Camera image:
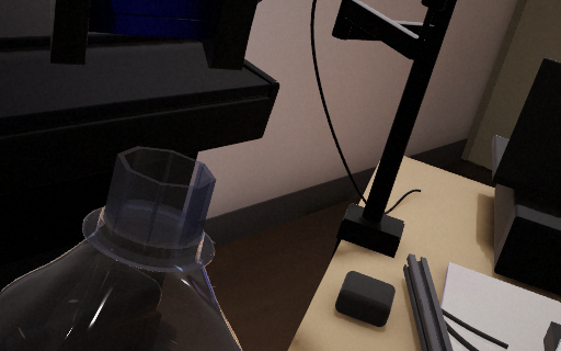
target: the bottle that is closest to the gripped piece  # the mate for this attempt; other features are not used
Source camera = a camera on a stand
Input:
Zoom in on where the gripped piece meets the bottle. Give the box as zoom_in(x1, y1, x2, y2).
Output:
zoom_in(0, 0, 310, 310)
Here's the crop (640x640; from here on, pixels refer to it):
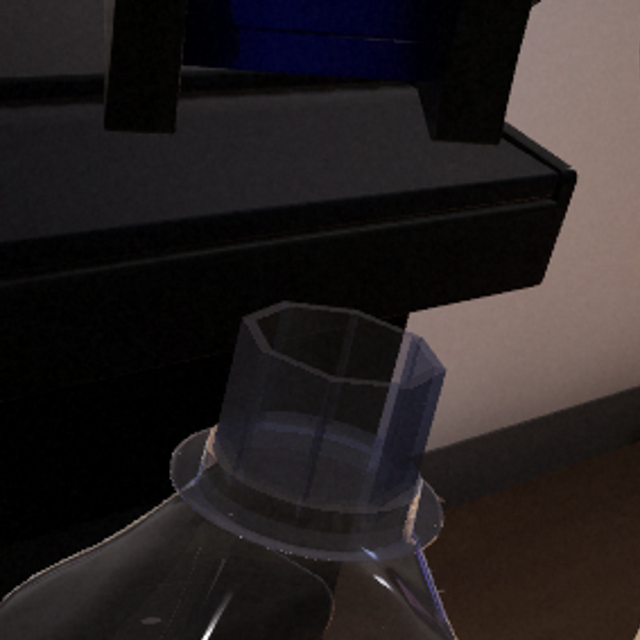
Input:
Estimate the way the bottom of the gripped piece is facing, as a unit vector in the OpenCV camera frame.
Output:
[-0.07, 0.99, 0.15]
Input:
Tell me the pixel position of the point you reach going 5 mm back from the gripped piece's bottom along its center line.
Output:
(304, 26)
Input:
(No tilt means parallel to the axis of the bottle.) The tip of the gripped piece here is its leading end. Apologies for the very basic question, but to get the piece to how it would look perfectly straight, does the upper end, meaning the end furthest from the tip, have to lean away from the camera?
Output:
No
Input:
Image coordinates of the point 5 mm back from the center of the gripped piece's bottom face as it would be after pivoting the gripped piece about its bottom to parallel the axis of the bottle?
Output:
(312, 28)
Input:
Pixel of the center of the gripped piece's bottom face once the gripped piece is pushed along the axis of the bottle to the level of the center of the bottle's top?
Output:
(245, 313)
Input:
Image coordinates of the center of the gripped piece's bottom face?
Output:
(302, 72)
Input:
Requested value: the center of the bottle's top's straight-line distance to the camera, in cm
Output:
22.5 cm
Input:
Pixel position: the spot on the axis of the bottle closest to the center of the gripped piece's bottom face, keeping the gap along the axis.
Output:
(406, 103)
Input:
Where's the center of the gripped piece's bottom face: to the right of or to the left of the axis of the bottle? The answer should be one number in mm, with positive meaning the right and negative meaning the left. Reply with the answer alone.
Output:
-12
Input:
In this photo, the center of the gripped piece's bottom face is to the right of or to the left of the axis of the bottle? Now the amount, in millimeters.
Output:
12 mm left
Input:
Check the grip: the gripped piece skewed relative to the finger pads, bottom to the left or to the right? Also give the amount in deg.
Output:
1 degree left
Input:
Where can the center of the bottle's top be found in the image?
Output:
(345, 343)
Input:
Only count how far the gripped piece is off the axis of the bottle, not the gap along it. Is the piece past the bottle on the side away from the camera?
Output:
Yes
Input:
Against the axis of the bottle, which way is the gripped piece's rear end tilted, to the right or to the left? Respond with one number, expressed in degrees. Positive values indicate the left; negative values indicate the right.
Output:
11
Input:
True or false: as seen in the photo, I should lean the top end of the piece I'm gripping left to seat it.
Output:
False
